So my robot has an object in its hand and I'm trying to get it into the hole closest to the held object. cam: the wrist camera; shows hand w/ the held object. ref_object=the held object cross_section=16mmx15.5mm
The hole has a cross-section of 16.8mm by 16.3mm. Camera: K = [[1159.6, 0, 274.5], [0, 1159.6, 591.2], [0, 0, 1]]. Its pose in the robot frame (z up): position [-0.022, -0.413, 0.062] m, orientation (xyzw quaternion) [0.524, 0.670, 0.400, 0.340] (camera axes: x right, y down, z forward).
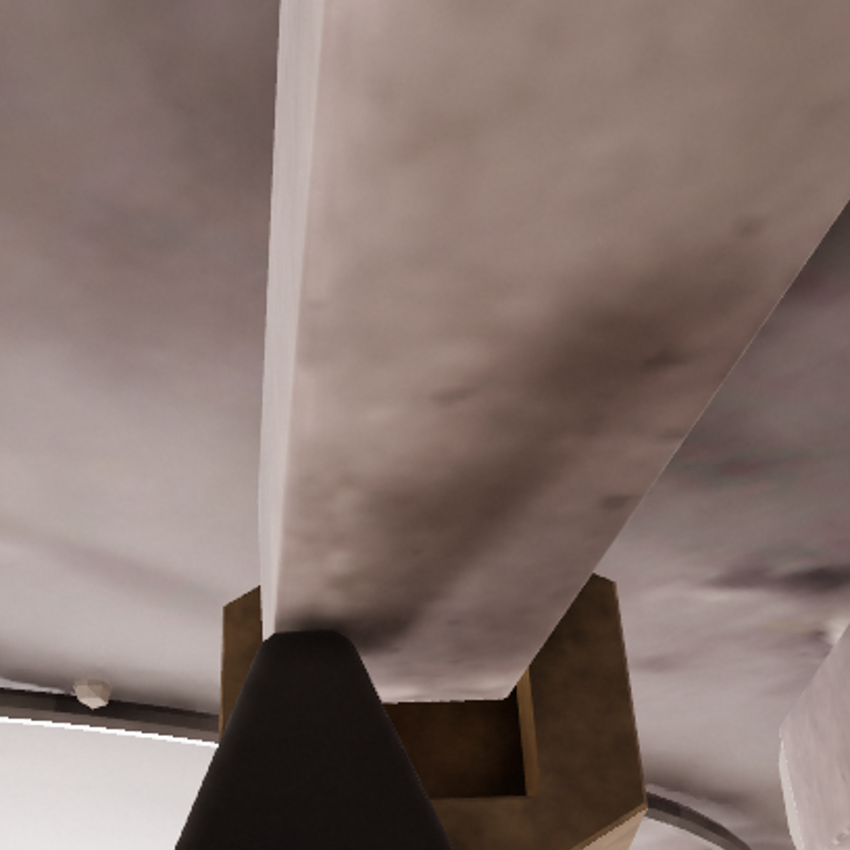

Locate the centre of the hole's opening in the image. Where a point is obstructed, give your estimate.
[420, 697]
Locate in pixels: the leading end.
[378, 597]
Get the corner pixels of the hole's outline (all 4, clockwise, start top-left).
[311, 609], [521, 596], [541, 795], [313, 803]
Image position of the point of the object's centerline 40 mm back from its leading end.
[505, 165]
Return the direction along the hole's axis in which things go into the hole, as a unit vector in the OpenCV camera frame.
[0.15, 0.45, 0.88]
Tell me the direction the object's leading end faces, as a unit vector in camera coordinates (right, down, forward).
[-0.04, 0.40, 0.92]
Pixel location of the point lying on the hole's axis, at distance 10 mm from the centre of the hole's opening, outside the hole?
[414, 644]
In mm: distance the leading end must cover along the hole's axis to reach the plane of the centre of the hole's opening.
13.2 mm
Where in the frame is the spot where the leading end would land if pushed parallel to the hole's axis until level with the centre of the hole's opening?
[390, 671]
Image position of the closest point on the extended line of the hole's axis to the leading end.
[412, 624]
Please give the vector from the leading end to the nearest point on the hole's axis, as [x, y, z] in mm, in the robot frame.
[-0.8, 2.1, 2.2]
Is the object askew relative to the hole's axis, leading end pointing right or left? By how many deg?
Left, 10 deg
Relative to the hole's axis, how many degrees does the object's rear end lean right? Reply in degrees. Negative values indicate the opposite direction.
10
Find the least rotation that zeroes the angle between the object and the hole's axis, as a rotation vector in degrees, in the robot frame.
[1, -3, 11]
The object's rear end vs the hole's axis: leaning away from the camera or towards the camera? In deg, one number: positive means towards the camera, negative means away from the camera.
4
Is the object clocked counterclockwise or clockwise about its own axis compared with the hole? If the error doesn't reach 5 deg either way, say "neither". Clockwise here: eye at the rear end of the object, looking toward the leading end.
neither
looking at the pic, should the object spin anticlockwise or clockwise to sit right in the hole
clockwise
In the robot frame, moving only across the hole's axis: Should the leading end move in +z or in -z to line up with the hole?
+z
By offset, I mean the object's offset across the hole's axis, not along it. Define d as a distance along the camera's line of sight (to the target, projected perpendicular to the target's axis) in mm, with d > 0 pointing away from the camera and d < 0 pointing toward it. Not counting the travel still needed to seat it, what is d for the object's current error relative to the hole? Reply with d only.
2.4
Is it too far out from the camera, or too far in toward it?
Too far out from the camera, 2.4 mm.
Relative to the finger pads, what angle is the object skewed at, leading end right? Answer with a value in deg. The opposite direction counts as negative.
-5
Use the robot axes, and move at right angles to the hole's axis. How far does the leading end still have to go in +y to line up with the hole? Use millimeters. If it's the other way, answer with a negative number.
2.1
